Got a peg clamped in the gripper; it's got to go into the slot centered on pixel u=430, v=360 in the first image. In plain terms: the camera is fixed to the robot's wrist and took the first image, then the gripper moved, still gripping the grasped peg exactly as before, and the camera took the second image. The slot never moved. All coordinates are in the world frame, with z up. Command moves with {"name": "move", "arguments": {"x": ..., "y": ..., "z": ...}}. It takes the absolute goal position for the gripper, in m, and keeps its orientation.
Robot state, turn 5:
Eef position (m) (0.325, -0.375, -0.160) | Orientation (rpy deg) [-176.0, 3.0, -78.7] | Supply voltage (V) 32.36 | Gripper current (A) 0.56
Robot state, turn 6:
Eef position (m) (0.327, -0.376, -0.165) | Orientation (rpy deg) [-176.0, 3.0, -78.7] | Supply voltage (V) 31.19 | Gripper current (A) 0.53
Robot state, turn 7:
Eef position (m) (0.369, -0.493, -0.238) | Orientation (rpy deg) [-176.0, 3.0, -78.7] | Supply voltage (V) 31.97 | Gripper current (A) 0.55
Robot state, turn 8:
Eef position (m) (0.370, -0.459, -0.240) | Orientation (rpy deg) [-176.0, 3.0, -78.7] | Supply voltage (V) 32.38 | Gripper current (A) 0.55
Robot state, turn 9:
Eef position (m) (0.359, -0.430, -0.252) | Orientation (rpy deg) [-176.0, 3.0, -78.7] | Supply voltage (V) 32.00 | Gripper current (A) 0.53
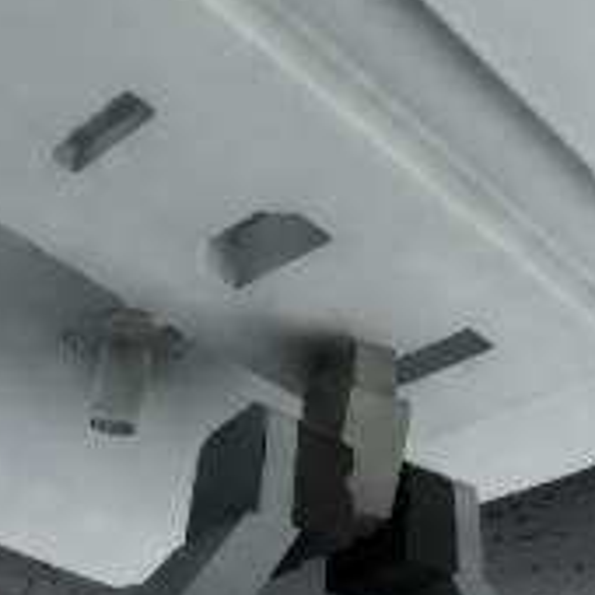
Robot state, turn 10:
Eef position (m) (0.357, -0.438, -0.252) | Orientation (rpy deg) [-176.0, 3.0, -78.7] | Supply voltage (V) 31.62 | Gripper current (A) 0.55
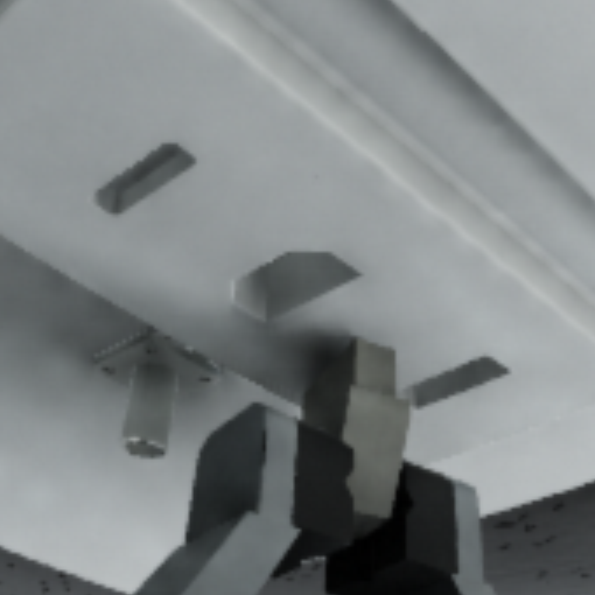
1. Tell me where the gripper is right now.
(0.357, -0.438, -0.252)

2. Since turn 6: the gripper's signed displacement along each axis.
(0.030, -0.062, -0.087)

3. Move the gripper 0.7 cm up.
{"name": "move", "arguments": {"x": 0.357, "y": -0.438, "z": -0.245}}
